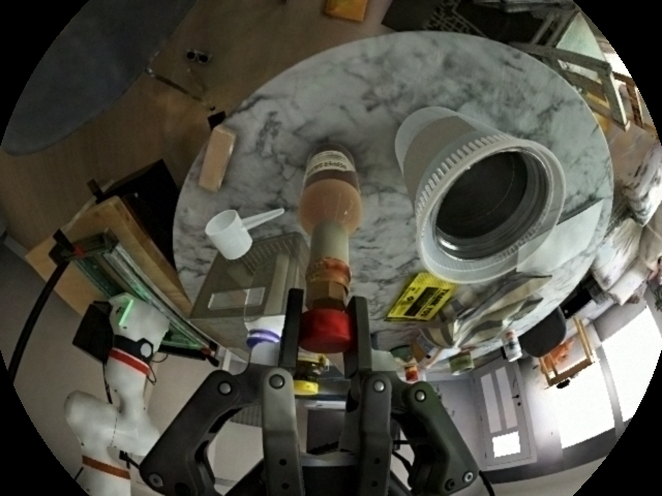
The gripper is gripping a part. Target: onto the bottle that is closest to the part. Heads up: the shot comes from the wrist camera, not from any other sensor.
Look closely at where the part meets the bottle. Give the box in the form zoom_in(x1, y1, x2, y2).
zoom_in(270, 260, 380, 370)
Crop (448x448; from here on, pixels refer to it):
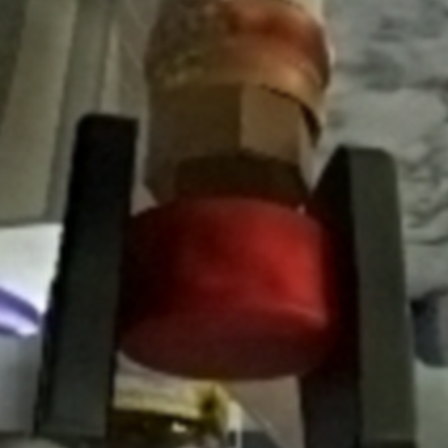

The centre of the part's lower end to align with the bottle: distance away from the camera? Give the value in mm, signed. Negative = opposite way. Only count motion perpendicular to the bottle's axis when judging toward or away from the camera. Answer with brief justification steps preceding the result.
Leading end at (222, 247), bottle at (227, 191)
Gap along the axis ≈ 9.4 mm
Pushed straight on, it lands at (224, 180)
Its miss has a component of 11.1 px closer to the camera
Scale that way ≈ 4.15 px/mm
Offset = 11.1 / 4.15 = 2.7 mm
Final answer: +2.7

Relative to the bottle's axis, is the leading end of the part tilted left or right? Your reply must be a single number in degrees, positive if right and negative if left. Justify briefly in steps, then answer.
Leading end at (222, 247)
10 mm back along its center line: (218, 324)
If it were straight, that would be at (219, 324)
The difference has a component of 1.2 px left
At about 8.94 px/mm, that's 1.2 / 8.94 = 0.1 mm
Its back end leans asin(0.1 / 10) = 1° that way, so its leading end points right
Final answer: +1

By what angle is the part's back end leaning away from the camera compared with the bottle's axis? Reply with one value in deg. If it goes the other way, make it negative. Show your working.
Leading end at (222, 247)
10 mm back along its center line: (218, 324)
If it were straight, that would be at (219, 324)
The difference has a component of 0.2 px closer to the camera
At about 3.42 px/mm, that's 0.2 / 3.42 = 0.1 mm
Its back end leans asin(0.1 / 10) = 1° that way, so its leading end points farther from the camera
Final answer: -1
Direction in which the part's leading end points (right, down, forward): [0.03, -0.70, 0.71]
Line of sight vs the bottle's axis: 59°
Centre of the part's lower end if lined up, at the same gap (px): (225, 258)
